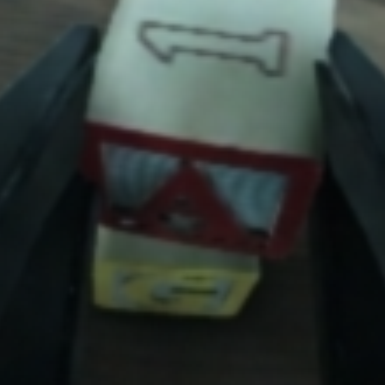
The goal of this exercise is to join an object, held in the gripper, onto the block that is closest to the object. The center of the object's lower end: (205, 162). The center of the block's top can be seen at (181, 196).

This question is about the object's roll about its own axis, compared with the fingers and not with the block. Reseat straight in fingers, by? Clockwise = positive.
-9°
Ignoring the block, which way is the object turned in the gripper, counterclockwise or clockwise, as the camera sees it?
It's turned clockwise in the gripper.
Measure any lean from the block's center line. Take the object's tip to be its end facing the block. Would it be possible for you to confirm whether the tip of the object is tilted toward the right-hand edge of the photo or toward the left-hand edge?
It is tilted toward the right-hand edge.
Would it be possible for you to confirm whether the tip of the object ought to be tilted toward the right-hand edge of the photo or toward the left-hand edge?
It ought to be tilted toward the left-hand edge.
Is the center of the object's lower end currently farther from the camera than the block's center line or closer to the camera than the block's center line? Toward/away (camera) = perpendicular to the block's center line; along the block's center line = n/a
closer
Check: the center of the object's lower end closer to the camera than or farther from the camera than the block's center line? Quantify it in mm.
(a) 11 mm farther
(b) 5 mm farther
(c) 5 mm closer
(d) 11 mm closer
c
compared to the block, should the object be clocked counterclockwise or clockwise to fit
counterclockwise
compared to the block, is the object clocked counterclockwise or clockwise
clockwise
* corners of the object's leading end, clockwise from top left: (138, 75), (303, 102), (285, 260), (91, 225)
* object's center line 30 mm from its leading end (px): (218, 44)
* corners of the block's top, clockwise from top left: (112, 122), (255, 135), (259, 273), (95, 261)
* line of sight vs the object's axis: 30°
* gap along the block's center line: 24 mm
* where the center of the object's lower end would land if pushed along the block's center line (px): (188, 221)
